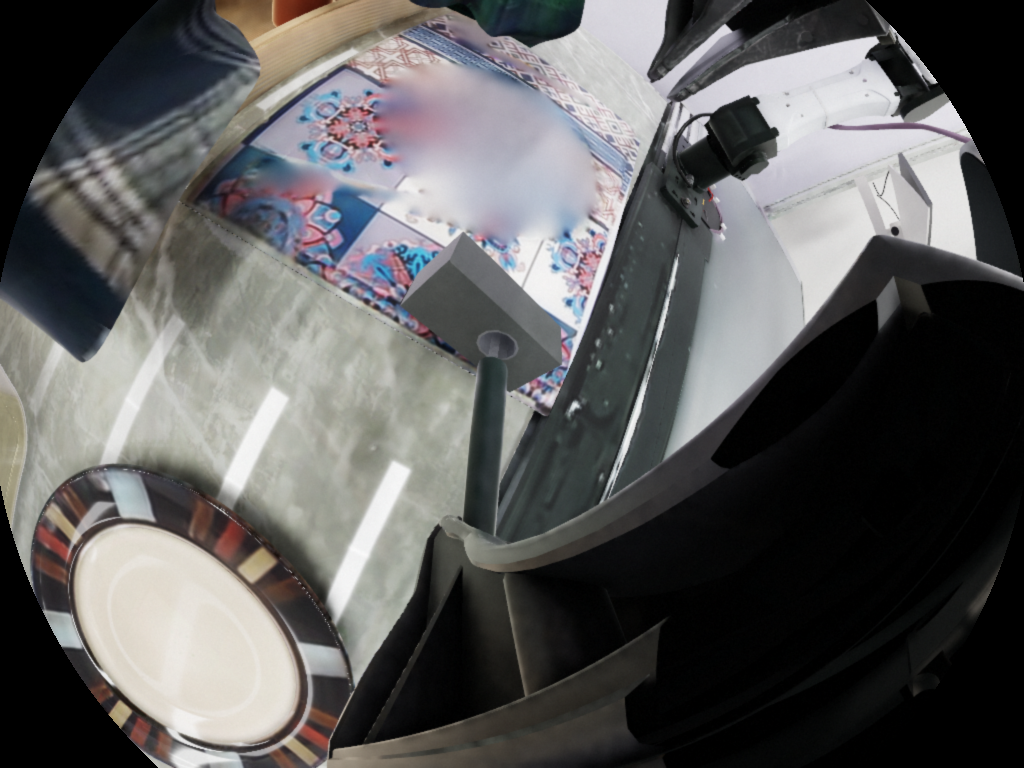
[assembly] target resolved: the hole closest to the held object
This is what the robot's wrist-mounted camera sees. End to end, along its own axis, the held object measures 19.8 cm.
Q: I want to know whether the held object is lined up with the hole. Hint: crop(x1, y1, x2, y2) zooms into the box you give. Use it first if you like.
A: crop(410, 300, 580, 470)
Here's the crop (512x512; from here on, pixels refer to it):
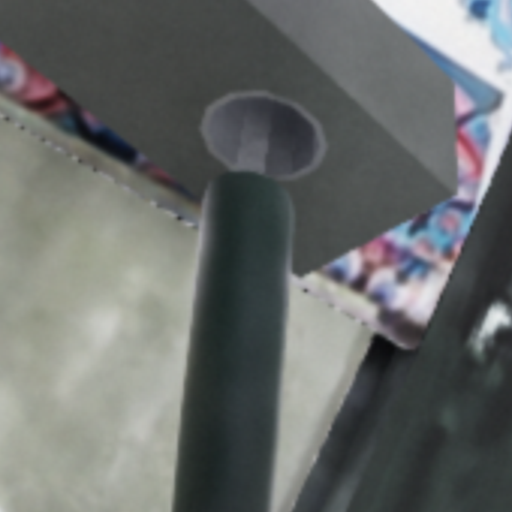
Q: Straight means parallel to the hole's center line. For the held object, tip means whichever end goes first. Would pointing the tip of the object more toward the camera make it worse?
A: No
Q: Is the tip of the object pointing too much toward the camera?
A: No
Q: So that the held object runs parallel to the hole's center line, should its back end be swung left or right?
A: left
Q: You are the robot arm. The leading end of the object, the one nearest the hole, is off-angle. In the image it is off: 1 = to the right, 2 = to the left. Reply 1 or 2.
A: 2
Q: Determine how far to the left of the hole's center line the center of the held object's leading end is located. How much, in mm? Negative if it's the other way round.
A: 1
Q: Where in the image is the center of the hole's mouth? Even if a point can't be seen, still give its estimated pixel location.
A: x=263, y=137
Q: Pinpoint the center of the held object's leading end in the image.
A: x=250, y=190
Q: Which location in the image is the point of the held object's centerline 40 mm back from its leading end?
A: x=232, y=396
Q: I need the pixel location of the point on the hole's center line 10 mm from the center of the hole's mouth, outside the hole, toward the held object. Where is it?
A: x=256, y=182
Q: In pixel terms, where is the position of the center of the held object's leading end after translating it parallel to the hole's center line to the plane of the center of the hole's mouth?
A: x=259, y=134
